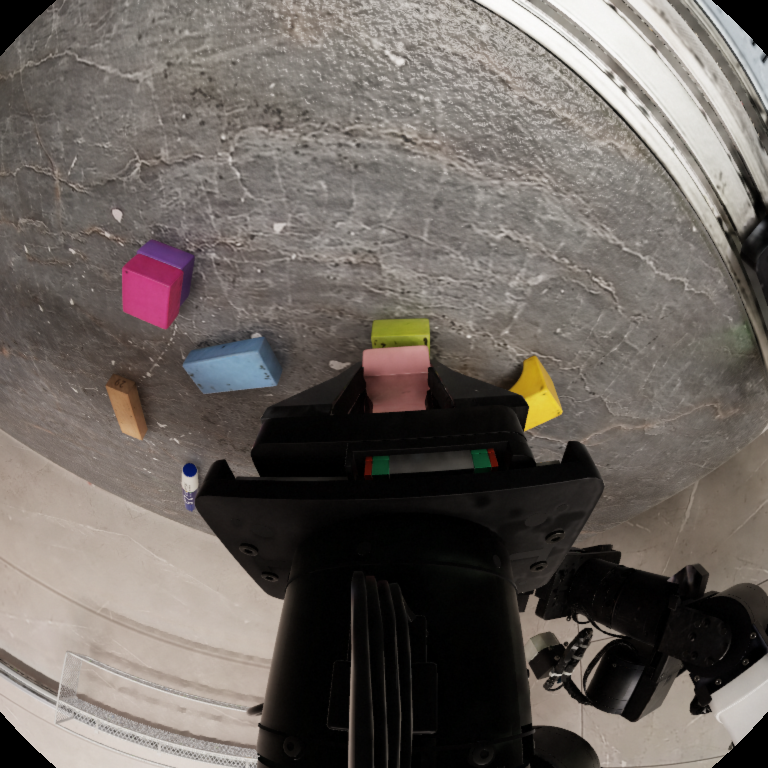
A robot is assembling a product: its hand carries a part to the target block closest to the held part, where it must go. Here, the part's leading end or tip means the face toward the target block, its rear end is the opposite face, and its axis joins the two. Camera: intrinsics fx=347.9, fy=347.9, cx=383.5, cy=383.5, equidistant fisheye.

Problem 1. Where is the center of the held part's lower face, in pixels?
(398, 381)

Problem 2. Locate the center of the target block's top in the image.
(403, 378)

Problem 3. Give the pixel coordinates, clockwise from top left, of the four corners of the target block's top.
(370, 336), (430, 334), (429, 412), (381, 412)

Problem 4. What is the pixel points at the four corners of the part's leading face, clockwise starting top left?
(362, 348), (428, 343), (426, 406), (376, 409)

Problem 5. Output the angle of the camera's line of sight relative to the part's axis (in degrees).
58

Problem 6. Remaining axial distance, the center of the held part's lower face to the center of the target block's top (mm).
10.6 mm

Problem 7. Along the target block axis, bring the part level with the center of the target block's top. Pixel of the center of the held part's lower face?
(399, 367)

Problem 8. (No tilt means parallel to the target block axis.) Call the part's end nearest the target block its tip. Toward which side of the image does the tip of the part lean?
Left

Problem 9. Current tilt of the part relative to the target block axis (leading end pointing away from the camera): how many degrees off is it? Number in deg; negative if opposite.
-12

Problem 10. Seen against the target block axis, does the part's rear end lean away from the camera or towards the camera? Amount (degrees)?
12 deg away

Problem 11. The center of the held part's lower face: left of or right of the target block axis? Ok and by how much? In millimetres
2.3 mm left

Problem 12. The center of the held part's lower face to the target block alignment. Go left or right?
right

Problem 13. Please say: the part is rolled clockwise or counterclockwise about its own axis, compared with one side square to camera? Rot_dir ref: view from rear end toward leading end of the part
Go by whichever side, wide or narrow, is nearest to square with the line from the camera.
counterclockwise

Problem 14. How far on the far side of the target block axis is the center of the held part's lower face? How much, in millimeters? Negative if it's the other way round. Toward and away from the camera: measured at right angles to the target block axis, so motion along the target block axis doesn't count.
-8.6

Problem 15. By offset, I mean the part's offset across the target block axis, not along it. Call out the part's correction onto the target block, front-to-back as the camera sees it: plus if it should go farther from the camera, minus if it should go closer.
+8.6 mm
